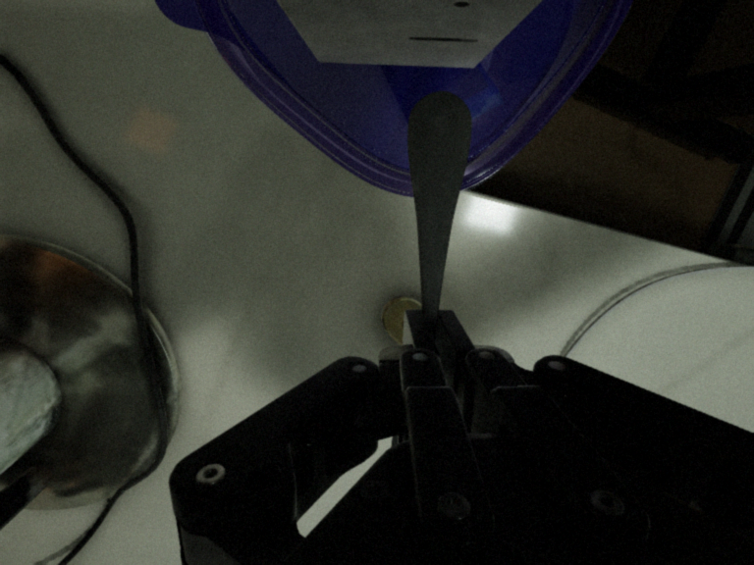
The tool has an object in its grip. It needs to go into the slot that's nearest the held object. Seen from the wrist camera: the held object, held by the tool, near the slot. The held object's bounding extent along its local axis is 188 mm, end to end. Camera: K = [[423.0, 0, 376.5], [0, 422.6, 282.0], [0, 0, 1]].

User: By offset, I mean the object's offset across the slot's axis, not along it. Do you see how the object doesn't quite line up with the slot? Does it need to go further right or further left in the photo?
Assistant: It needs to go further left.

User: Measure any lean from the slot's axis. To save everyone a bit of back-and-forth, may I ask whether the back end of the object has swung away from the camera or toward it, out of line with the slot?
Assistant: Toward

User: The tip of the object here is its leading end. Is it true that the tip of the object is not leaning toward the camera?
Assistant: Yes

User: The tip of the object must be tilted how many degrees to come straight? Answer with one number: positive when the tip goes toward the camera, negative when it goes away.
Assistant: +2°

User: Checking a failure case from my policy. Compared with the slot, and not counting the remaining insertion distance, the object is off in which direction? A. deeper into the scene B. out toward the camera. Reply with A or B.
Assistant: B
